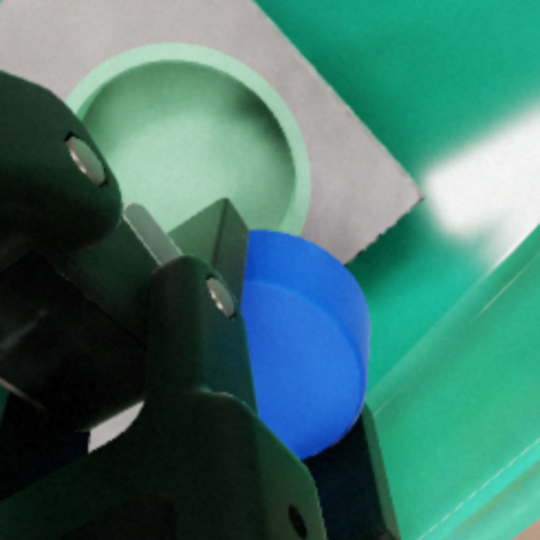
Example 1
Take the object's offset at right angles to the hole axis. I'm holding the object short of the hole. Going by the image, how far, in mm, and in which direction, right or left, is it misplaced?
19.7 mm, right
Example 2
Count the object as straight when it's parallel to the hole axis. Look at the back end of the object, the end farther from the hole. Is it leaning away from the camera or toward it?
Away
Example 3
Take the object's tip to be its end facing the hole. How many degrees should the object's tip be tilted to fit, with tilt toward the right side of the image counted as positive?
-7°
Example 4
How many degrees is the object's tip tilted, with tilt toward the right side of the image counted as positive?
7°
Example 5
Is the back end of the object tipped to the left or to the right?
left
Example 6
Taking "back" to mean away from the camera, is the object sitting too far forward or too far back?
too far back
